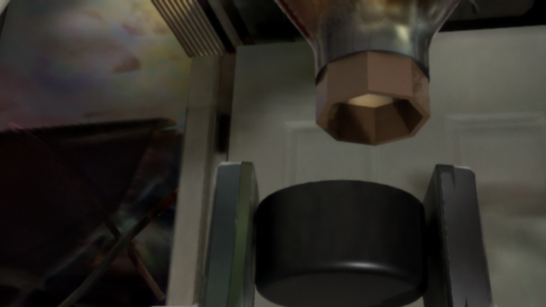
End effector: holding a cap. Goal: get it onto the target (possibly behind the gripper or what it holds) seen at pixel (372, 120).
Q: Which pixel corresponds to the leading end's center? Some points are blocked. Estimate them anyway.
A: (339, 213)
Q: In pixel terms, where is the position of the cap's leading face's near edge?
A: (337, 178)
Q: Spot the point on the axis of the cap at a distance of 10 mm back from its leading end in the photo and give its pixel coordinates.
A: (340, 265)
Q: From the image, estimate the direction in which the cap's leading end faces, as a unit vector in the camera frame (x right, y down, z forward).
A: [0.03, -0.90, 0.44]
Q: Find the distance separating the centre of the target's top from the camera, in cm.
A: 15.5 cm
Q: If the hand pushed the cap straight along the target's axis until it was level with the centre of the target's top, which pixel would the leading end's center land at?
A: (339, 82)
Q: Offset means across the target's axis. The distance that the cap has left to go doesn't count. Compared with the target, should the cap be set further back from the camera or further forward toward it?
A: Further back
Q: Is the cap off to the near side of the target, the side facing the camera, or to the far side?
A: near
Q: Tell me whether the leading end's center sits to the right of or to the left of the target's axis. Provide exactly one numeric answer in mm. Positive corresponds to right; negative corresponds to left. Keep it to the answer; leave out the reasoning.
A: -6.9
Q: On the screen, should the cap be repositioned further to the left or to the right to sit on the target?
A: It should be repositioned further to the right.
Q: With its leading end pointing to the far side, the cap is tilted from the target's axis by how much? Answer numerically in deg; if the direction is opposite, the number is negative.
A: 1
